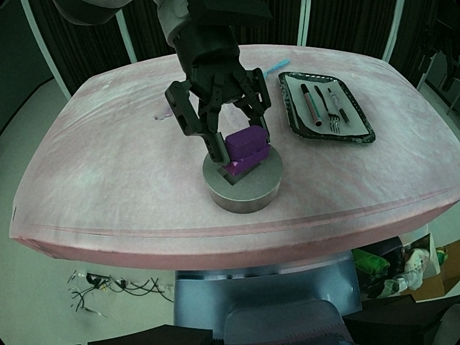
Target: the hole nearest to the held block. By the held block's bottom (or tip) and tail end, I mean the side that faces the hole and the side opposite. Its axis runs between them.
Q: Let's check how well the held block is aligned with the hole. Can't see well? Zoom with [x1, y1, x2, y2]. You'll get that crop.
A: [210, 80, 320, 190]
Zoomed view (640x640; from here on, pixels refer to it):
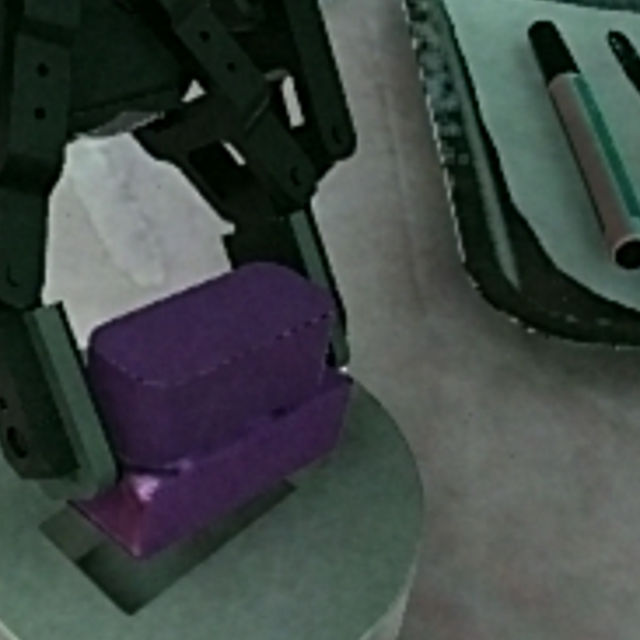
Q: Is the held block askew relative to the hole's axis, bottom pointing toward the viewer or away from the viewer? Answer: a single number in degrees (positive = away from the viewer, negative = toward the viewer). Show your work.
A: If it were straight, the held block would be seen about 38° from end-on
It's seen about 51° from end-on
Its tail end leans 51 - 38 = 13° away from the viewer, so its bottom points toward the viewer
Final answer: -13
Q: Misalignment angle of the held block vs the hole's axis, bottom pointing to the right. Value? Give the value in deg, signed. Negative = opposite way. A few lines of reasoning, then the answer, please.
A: Bottom at (197, 462)
30 mm back along its center line: (214, 350)
If it were straight, that would be at (196, 370)
The difference has a component of 18.8 px to the right
At about 4.92 px/mm, that's 18.8 / 4.92 = 3.8 mm
Its tail end leans asin(3.8 / 30) = 7° that way, so its bottom points to the left
Final answer: -7
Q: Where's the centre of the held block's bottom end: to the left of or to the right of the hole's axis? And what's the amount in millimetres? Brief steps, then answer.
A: Bottom at (197, 462), hole at (189, 491)
Gap along the axis ≈ 11.6 mm
Pushed straight in, it lands at (198, 494)
Its miss has a component of 9.0 px to the right
Scale that way ≈ 4.35 px/mm
Offset = 9.0 / 4.35 = 2.1 mm
Final answer: Right, 2.1 mm
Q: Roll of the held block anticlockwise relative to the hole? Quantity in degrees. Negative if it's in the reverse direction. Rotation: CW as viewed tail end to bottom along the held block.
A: 1
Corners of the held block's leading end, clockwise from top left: (41, 481), (244, 380), (341, 445), (140, 563)
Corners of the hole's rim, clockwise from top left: (35, 526), (240, 382), (337, 457), (129, 618)
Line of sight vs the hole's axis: 37°
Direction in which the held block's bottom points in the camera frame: [-0.07, 0.72, 0.69]
